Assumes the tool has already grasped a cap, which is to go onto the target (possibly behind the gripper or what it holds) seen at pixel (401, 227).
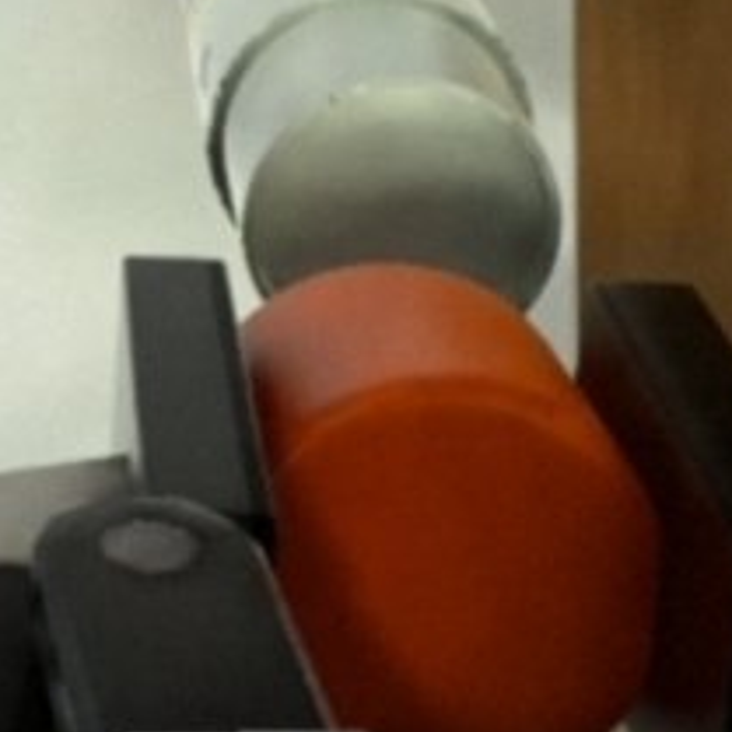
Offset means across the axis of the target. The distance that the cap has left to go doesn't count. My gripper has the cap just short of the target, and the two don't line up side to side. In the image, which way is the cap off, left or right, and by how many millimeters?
Left, 6.1 mm
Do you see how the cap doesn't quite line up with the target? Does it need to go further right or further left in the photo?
It needs to go further right.
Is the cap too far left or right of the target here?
left
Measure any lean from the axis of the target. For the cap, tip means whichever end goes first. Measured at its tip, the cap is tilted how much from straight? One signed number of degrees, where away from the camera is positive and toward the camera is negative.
+6.4°
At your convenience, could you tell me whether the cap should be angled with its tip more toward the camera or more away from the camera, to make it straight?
Toward
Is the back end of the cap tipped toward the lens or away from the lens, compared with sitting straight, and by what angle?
Toward the lens, 6.4°
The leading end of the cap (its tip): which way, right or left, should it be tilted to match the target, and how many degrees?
Right, 2.9°
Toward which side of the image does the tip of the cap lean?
Left
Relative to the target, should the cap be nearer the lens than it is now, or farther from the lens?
Nearer
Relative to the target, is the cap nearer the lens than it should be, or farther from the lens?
Farther
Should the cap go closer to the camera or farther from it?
Closer
